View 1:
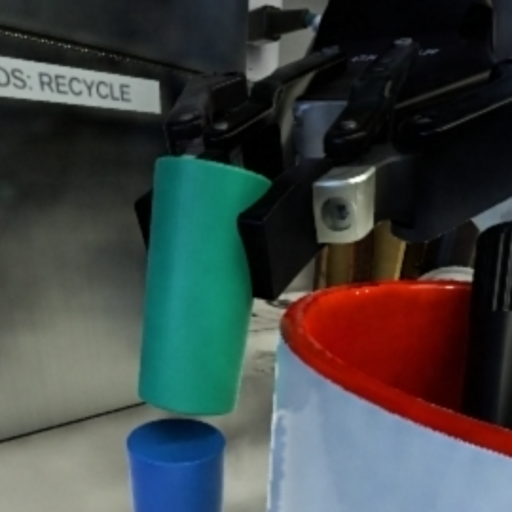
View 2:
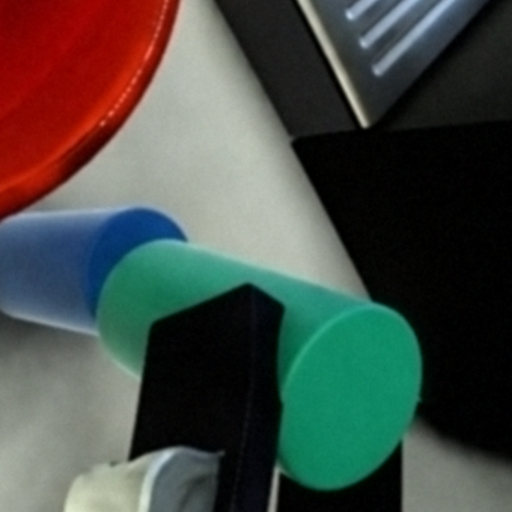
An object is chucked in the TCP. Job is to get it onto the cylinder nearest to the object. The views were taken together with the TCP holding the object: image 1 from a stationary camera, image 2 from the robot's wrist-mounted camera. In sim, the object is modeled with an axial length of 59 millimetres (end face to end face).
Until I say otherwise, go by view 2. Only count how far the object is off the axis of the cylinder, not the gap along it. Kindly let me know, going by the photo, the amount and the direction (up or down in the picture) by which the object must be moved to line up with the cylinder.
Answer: Up, 7 mm
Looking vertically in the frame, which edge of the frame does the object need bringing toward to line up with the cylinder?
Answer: The top edge
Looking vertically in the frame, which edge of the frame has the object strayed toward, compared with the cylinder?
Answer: The bottom edge
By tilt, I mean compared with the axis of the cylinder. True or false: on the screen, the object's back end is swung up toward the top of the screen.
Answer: False
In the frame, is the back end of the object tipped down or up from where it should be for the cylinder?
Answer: down
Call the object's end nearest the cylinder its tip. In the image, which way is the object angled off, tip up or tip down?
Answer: Tip up
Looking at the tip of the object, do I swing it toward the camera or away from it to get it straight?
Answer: Toward
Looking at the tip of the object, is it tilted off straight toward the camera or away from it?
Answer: Away
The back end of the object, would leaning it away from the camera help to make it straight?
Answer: Yes
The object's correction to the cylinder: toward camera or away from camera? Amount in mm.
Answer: Away from camera, 1 mm.
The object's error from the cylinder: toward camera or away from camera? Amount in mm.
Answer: Toward camera, 1 mm.
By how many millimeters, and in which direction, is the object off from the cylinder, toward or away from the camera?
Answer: 1 mm toward the camera
